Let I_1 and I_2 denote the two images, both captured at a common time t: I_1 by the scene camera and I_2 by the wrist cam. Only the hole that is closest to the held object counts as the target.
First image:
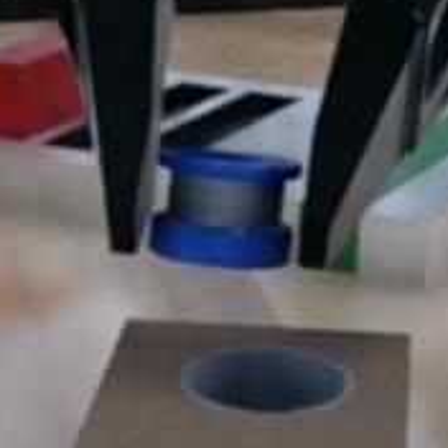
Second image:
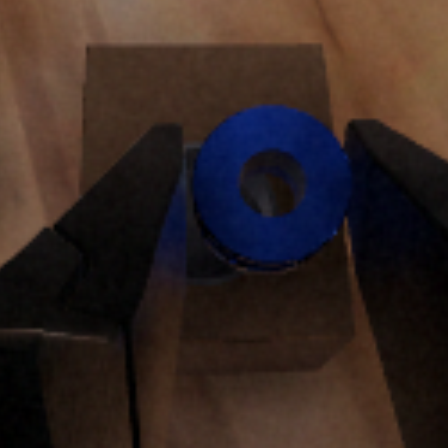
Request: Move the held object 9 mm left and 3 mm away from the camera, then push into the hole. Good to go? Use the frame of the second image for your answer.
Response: Not yet. Swing the held object's top 11 degrees away from the camera, pivoting on its bottom. Then make that move, and slide it straight in.
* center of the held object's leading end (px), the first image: (218, 256)
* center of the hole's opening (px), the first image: (266, 379)
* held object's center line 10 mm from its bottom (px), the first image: (227, 185)
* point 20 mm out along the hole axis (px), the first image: (272, 244)
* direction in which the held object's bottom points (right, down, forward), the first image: [-0.08, 0.95, 0.29]
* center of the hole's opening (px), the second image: (201, 211)
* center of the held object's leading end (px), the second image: (265, 203)
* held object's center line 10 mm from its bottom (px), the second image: (270, 189)
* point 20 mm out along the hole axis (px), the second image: (209, 159)
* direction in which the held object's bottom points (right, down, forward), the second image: [0.05, 0.39, 0.92]
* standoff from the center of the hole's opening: 16 mm
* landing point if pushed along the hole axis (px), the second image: (252, 240)
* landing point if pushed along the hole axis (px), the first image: (214, 362)
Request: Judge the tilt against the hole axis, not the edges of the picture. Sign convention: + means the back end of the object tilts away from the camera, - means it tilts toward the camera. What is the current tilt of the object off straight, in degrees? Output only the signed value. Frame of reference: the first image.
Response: +10
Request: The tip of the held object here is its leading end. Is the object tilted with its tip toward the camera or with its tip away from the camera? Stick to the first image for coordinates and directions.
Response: It's tilted 10° with its tip toward the camera.
